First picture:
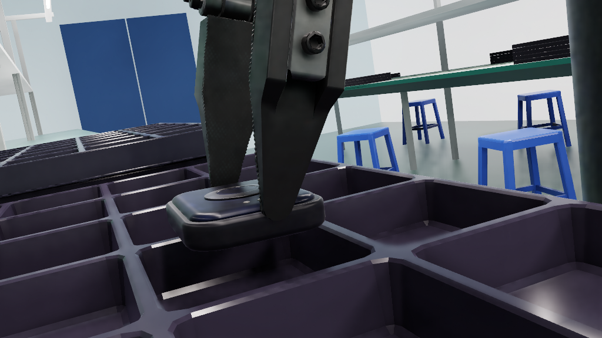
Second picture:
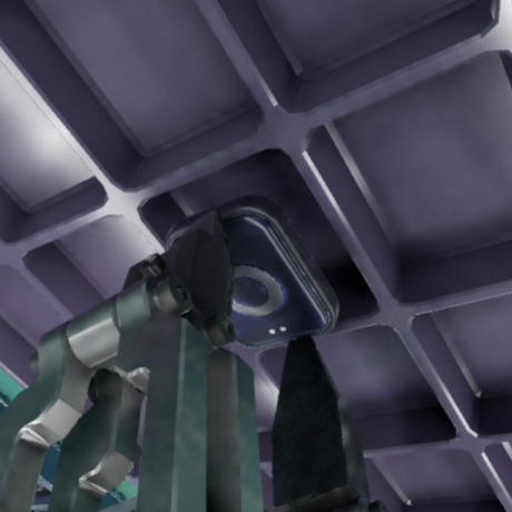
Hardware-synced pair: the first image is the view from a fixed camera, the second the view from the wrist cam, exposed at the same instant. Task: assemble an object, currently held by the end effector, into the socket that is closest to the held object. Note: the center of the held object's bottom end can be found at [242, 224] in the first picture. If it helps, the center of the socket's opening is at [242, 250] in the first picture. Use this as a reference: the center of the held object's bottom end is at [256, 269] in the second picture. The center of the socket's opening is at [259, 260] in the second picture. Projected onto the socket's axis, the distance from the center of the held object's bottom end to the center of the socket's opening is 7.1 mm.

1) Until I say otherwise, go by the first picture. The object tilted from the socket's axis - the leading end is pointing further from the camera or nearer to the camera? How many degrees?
0°

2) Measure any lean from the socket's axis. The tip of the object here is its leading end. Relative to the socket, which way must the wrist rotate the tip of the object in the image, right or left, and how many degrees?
Right, 2 degrees

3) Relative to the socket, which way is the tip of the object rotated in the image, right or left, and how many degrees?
Left, 2 degrees

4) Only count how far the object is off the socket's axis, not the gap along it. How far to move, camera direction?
2 mm toward the camera.
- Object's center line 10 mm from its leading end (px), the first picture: [237, 192]
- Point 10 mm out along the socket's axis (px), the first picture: [236, 218]
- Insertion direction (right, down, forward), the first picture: [0.16, 0.98, 0.15]
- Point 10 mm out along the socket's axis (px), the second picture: [252, 281]
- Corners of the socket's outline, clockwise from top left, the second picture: [130, 206], [281, 141], [385, 313], [244, 346]
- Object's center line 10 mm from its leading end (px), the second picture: [249, 290]
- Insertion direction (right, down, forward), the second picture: [0.23, -0.65, 0.73]
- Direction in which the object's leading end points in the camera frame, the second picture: [0.20, -0.64, 0.74]
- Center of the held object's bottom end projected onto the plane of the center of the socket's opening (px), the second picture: [261, 254]
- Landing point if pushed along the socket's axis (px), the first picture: [246, 247]

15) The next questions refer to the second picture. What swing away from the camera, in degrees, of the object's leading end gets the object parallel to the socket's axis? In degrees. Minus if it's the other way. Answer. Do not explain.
-1

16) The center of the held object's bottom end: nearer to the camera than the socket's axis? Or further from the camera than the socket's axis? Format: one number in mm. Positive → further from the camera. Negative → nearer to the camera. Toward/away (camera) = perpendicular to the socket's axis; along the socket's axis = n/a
-3
